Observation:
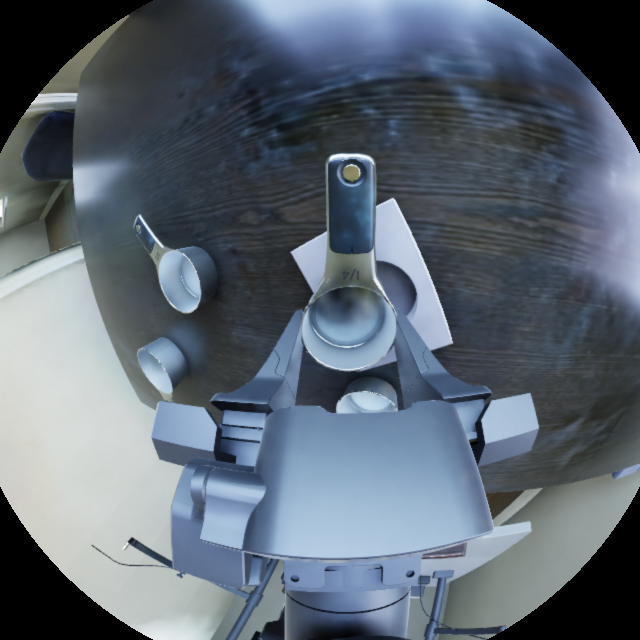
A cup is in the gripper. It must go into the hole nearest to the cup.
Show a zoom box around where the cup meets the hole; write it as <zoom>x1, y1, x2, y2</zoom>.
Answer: <zoom>240, 210, 470, 440</zoom>
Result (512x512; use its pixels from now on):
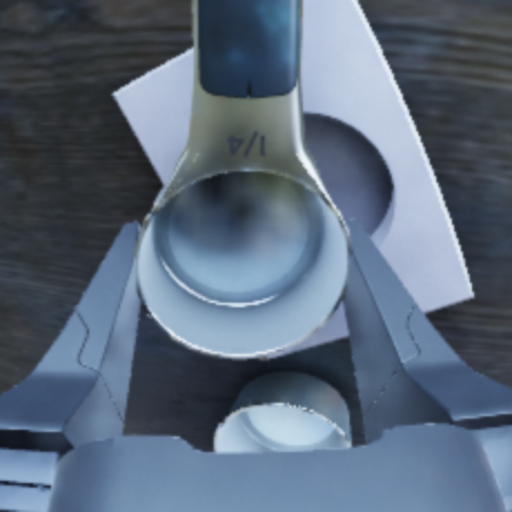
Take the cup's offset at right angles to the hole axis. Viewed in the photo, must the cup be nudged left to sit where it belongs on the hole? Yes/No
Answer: No
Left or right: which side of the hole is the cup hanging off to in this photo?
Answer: left
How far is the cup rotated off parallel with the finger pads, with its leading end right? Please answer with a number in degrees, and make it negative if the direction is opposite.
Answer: -0.3
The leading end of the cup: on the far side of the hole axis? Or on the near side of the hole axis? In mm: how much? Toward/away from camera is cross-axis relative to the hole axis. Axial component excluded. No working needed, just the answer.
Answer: far side, 12.3 mm
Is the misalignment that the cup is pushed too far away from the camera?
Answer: Yes
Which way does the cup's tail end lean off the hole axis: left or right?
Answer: right
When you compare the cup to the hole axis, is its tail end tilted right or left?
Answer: right
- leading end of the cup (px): [238, 230]
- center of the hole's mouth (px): [305, 200]
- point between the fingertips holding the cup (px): [233, 231]
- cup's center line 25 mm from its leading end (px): [244, 270]
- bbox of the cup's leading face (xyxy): [151, 146, 324, 304]
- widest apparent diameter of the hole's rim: 178 px
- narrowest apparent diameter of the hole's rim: 165 px
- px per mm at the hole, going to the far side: 2.9
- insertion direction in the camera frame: [0.32, -0.43, 0.85]
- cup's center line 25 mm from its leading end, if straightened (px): [218, 268]
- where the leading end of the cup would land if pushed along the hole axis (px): [247, 213]
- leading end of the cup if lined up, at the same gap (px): [300, 217]
